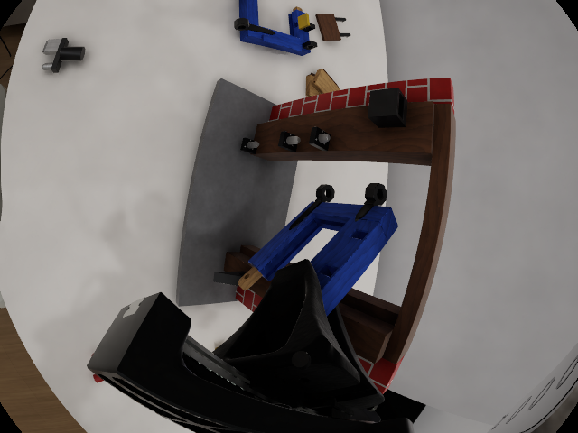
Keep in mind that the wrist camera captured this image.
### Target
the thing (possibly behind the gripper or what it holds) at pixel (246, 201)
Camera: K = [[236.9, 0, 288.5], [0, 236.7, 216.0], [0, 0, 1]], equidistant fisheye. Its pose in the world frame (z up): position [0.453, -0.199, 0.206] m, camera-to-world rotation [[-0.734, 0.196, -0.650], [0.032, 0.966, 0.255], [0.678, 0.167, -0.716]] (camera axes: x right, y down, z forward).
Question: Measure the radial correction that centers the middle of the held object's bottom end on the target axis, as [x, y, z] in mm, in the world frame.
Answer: [-1.1, -22.0, 0.0]
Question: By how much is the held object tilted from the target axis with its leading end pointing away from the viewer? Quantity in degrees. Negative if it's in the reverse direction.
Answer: 14
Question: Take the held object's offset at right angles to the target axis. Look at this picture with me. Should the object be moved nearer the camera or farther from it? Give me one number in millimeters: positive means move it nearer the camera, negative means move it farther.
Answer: +8.0 mm
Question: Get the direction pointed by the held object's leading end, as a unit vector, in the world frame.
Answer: [-0.21, 0.12, -0.97]
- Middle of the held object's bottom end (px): (286, 236)
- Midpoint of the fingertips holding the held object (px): (306, 282)
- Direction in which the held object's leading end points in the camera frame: [-0.50, -0.09, 0.86]
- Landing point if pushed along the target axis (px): (247, 223)
